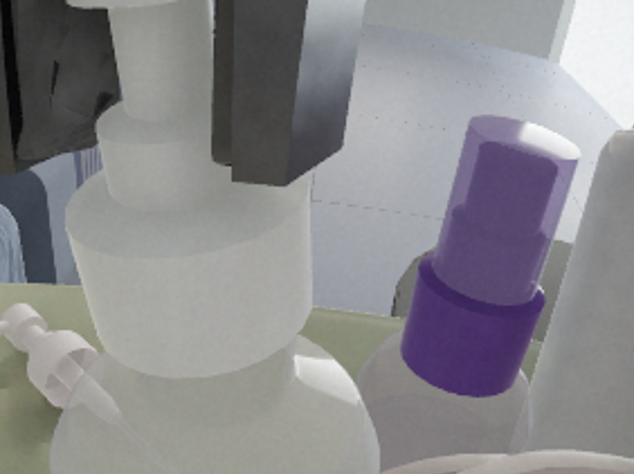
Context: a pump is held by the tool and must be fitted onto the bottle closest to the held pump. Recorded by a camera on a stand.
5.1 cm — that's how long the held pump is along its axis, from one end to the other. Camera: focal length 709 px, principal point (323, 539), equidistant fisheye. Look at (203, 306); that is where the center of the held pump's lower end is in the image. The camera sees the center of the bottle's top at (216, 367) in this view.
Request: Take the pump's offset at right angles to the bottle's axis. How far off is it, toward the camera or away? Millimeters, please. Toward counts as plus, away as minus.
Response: +0.7 mm
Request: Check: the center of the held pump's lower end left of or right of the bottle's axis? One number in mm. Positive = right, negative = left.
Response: -1.7
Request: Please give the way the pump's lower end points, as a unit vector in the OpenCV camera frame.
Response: [-0.01, 0.56, 0.83]
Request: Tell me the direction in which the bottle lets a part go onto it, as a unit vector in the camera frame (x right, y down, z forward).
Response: [-0.12, 0.61, 0.78]
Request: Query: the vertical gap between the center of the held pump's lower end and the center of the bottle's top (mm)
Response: 9.7 mm
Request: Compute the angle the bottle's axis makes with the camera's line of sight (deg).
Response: 52°
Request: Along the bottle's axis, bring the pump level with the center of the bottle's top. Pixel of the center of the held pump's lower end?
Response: (202, 371)
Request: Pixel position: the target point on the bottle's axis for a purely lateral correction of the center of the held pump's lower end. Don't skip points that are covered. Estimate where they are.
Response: (217, 302)
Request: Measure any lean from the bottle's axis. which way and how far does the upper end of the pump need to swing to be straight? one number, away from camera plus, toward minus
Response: +3°
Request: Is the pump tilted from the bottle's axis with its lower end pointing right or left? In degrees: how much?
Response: Right, 6°
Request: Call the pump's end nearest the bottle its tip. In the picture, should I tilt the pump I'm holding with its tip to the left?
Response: Yes
